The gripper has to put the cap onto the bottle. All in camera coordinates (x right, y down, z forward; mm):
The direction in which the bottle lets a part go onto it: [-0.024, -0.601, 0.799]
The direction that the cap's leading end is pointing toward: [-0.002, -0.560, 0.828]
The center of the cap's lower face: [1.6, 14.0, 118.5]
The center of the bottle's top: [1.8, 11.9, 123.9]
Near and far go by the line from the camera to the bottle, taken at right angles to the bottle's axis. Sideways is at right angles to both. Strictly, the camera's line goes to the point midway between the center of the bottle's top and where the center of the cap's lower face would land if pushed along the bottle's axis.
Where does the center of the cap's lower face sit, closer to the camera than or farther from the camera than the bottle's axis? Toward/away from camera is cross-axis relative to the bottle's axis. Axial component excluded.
Closer
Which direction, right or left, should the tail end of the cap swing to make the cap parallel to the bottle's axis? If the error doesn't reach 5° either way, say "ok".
ok
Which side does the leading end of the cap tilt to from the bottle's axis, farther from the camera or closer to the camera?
Farther
